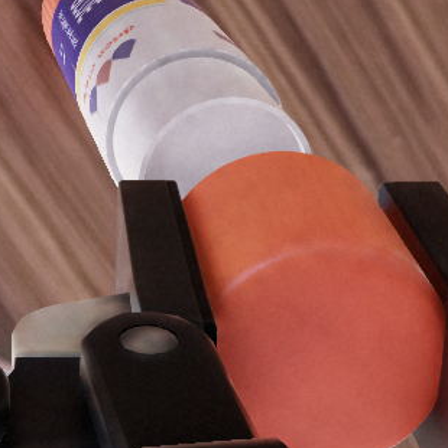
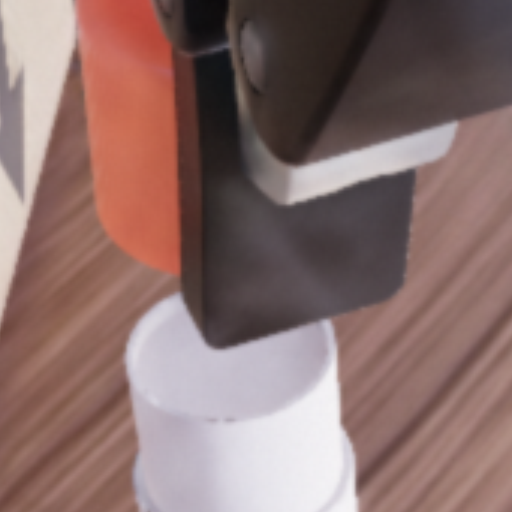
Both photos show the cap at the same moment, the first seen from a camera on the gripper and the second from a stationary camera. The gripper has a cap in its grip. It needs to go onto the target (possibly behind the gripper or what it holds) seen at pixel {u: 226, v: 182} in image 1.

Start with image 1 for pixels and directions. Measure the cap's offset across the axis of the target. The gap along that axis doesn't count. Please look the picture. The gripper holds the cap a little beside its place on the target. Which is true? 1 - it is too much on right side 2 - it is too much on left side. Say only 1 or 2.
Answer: 1
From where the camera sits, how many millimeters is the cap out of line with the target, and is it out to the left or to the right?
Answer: 0.6 mm, to the right
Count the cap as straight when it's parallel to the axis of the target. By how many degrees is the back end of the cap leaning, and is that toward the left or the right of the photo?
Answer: 4°, toward the left.
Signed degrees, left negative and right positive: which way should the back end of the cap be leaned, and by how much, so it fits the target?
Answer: +4°
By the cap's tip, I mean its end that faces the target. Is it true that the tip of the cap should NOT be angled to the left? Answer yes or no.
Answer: no
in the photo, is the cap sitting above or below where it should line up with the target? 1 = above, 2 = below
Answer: 2
